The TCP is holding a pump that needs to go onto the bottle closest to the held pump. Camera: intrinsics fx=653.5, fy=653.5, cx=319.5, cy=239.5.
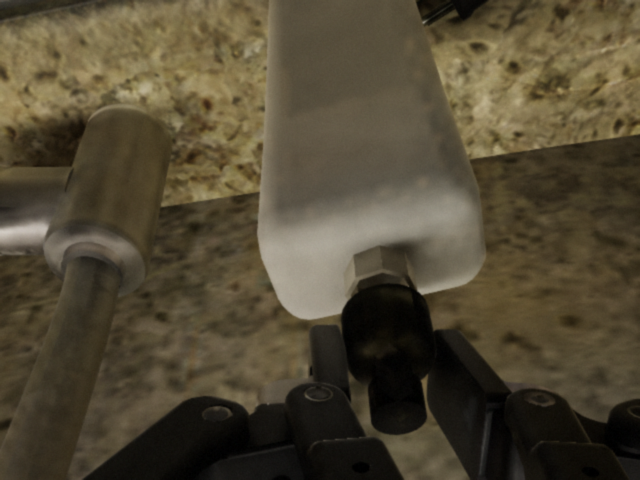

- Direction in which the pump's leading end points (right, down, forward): [-0.04, -0.71, 0.70]

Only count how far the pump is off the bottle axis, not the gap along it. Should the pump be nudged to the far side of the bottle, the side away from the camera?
Yes

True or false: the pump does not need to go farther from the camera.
False
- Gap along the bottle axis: 9.2 mm
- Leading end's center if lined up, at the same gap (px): [384, 319]
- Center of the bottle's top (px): [381, 294]
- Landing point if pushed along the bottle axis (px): [381, 289]
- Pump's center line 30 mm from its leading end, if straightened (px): [398, 416]
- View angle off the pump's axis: 52°

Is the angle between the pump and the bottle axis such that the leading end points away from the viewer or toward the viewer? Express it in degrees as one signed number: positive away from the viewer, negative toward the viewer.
-2

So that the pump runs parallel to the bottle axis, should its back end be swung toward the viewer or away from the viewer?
Toward
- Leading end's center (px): [384, 315]
